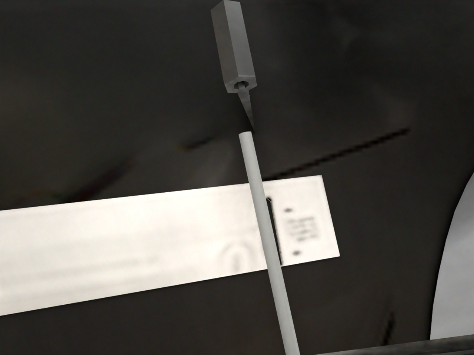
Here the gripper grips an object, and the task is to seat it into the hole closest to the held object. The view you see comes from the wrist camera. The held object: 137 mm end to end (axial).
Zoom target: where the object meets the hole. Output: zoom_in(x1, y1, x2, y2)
zoom_in(120, 20, 330, 230)
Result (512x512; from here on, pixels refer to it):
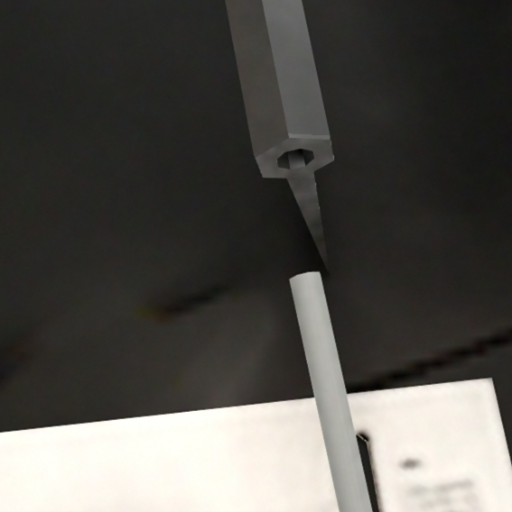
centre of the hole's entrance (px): (295, 159)
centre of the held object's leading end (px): (304, 277)
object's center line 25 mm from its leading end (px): (343, 453)
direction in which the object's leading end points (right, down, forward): [-0.20, -0.97, 0.11]
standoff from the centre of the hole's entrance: 23 mm
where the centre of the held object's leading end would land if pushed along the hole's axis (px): (276, 130)

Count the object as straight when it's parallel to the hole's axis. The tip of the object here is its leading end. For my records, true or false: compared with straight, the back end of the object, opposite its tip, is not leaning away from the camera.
False

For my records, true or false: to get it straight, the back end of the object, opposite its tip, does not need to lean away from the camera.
True

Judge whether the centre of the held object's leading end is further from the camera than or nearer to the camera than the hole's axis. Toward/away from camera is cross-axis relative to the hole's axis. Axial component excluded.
nearer

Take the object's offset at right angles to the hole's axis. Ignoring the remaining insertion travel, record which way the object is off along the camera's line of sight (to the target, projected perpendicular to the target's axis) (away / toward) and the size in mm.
Toward, 9 mm

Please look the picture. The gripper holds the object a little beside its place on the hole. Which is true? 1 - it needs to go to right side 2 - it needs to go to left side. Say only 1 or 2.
1

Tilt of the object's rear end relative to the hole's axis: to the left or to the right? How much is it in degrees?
right, 1.2°
